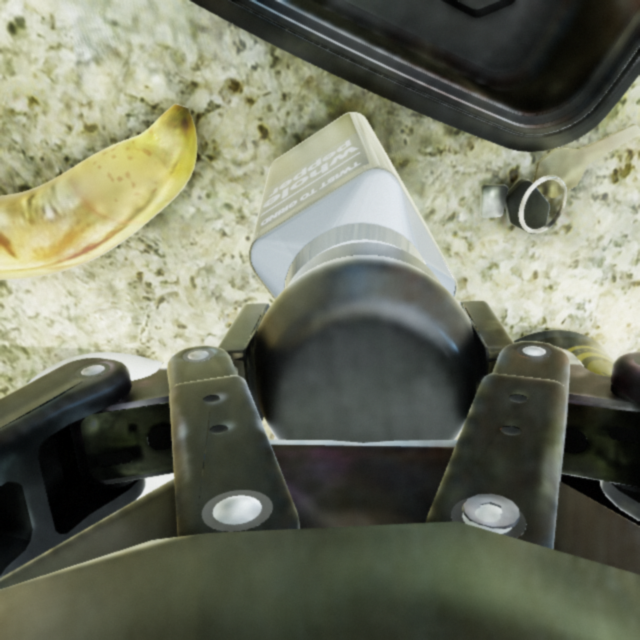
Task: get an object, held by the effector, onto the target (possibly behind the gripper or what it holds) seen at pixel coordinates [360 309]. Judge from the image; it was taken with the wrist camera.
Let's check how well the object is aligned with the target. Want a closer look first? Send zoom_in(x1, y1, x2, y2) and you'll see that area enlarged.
zoom_in(170, 160, 520, 510)
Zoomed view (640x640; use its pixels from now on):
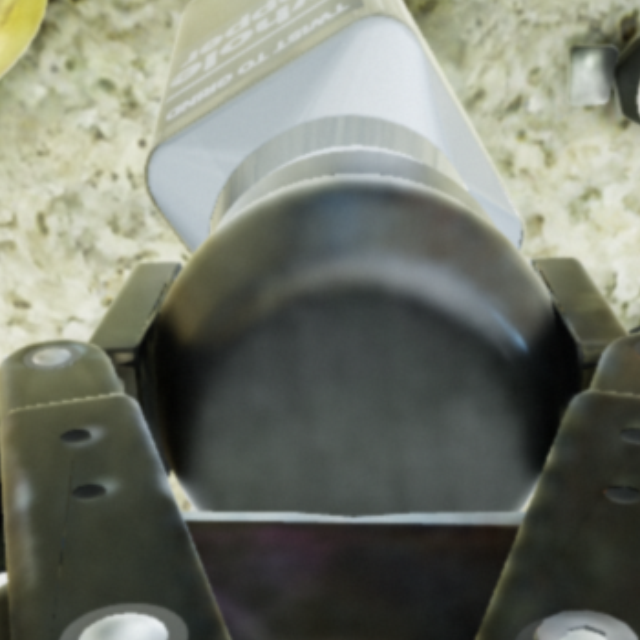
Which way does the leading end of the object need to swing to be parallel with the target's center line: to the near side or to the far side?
near side
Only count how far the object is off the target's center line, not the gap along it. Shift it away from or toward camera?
Toward
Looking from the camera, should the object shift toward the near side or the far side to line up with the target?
Near side
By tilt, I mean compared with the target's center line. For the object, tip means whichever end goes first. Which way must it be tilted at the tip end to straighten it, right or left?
left
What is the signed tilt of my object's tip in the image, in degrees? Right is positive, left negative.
3.5°
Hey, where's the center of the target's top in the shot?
[348, 274]
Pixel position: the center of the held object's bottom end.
[354, 301]
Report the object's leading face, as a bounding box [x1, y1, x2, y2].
[200, 149, 513, 437]
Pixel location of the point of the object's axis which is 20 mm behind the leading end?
[355, 358]
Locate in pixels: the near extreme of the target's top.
[325, 146]
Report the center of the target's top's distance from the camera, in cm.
16.9 cm
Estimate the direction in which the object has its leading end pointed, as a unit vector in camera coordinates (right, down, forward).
[0.06, -0.38, 0.92]
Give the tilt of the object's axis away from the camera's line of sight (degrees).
22.7
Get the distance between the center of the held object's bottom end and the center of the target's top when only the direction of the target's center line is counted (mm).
5.7
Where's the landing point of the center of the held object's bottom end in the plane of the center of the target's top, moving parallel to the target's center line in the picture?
[351, 284]
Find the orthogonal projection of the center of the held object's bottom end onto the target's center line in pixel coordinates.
[351, 290]
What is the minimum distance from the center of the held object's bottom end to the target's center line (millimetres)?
1.8
